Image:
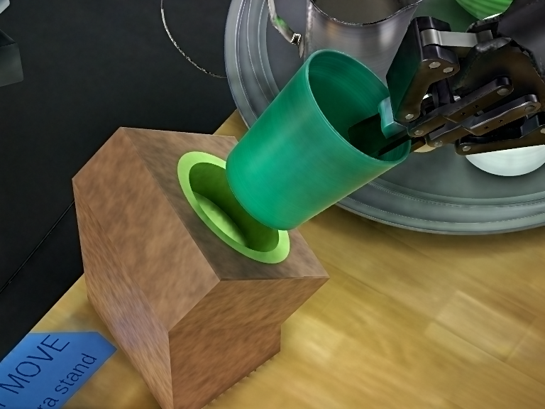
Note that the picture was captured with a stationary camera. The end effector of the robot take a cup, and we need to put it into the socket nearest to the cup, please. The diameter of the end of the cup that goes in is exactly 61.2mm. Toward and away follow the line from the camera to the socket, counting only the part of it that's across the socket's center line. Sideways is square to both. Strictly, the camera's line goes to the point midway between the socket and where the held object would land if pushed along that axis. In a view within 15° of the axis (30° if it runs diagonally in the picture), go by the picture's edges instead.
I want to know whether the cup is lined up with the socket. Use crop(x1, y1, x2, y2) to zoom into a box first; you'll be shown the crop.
crop(90, 20, 430, 360)
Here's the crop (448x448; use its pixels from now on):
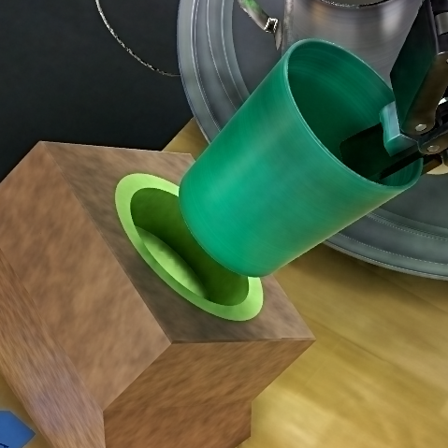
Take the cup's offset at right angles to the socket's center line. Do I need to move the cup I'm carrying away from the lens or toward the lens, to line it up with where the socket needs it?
I need to move it away from the lens.
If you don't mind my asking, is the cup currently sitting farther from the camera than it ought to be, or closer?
closer
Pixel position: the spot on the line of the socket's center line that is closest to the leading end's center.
(221, 214)
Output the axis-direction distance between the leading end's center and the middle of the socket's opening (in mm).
21.2
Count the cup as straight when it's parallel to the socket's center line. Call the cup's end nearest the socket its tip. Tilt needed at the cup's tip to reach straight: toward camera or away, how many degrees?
Toward, 9°
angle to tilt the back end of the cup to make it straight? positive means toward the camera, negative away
-9°
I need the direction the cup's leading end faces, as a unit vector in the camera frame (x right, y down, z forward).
[-0.63, 0.55, 0.55]
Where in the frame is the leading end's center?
(227, 224)
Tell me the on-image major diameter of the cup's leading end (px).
130
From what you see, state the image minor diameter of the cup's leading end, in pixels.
71
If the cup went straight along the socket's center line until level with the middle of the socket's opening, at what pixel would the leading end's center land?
(196, 256)
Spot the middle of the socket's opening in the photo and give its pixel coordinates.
(190, 246)
